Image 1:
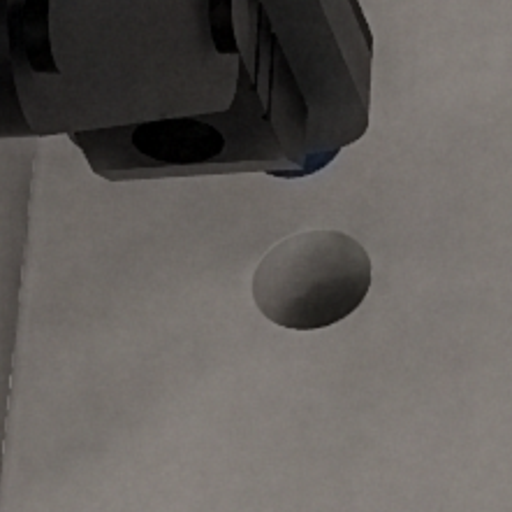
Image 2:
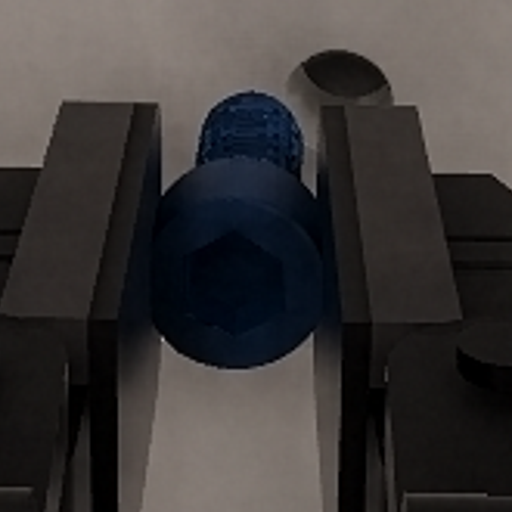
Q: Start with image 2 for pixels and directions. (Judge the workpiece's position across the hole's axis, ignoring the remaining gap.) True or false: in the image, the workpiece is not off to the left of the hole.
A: False
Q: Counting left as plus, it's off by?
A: 6.0 mm
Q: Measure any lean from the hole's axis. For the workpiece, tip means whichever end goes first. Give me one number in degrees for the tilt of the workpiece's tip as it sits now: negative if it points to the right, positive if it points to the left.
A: +4°
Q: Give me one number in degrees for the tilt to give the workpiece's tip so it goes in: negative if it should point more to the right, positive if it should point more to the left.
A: -4°
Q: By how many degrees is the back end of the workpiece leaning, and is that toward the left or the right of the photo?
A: 4°, toward the right.
